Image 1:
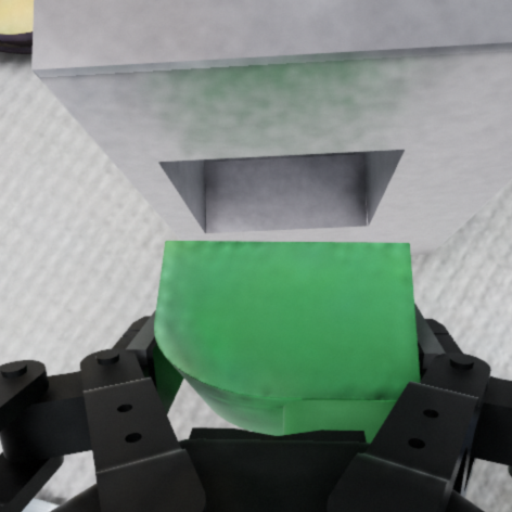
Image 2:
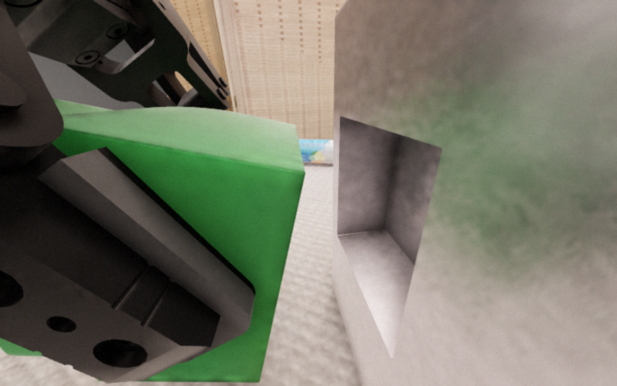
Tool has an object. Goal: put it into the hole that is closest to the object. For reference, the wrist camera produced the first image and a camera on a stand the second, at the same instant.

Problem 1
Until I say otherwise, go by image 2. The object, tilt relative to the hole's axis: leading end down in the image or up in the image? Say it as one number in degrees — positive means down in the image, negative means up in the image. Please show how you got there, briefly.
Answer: Leading end at (281, 226)
30 mm back along its center line: (192, 215)
If it were straight, that would be at (193, 236)
The difference has a component of 21.4 px up in the image
At about 2.98 px/mm, that's 21.4 / 2.98 = 7.2 mm
Its back end leans asin(7.2 / 30) = 14° that way, so its leading end points down in the image
Answer: +14

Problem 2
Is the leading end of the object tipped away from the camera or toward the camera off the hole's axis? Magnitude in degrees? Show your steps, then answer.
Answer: If it were straight, the object would be seen about 92° from end-on
It's seen about 87° from end-on
Its back end leans 92 - 87 = 5° toward the camera, so its leading end points away from the camera
Answer: 5° away

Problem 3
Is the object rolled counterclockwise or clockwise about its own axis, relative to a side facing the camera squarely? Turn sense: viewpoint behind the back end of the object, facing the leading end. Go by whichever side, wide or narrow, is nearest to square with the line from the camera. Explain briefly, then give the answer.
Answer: Across its leading end, its midline runs from (269, 290) to (298, 137)
Square to the camera, that would run from (266, 323) to (293, 143)
So it's rolled about 34° clockwise
Answer: Clockwise
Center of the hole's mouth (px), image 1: (284, 200)
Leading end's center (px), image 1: (288, 292)
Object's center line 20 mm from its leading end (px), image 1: (286, 353)
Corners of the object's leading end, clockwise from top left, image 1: (164, 239), (410, 241), (374, 328), (207, 325)
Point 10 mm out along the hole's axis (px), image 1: (285, 230)
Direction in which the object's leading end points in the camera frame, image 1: [0.03, -0.93, 0.37]
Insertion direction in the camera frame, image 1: [-0.04, -0.99, 0.13]
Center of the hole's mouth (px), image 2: (361, 215)
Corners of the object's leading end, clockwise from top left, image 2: (295, 124), (306, 172), (259, 383), (274, 242)
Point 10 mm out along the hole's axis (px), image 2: (335, 218)
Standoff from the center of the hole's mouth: 29.7 mm
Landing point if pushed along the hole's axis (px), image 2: (361, 217)
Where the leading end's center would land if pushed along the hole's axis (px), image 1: (285, 201)
